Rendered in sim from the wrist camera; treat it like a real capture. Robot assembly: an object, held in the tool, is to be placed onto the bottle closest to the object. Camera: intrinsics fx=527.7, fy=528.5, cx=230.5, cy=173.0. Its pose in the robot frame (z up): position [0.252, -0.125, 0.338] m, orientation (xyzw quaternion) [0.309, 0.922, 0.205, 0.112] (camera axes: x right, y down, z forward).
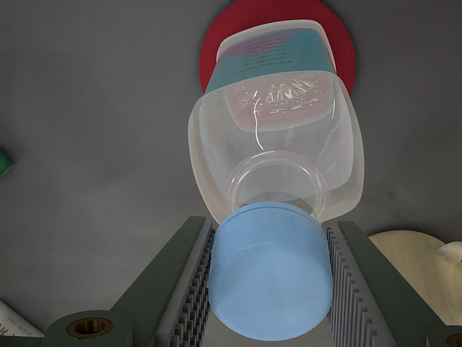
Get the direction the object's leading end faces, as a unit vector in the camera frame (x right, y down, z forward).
[0.07, -0.47, 0.88]
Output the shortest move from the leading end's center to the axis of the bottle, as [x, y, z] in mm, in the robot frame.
[-2.3, -0.4, 0.0]
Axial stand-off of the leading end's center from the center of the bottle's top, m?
0.0244 m
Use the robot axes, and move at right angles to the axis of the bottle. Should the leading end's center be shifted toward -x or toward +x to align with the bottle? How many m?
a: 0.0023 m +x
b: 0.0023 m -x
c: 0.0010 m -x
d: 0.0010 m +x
b
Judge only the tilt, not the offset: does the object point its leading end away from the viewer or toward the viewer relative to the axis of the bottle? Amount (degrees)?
1° toward
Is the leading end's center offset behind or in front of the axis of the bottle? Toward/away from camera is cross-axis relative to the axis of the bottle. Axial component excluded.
Behind
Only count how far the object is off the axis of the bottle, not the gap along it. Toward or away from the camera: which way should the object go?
Toward the camera
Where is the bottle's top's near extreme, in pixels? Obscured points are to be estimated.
(276, 151)
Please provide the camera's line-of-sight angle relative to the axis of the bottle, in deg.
29
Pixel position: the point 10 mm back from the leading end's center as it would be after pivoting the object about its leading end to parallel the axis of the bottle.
(269, 272)
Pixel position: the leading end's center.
(269, 250)
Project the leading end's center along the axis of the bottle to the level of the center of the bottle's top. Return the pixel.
(271, 205)
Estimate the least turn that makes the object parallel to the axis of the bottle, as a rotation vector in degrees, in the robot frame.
[1, 0, 0]
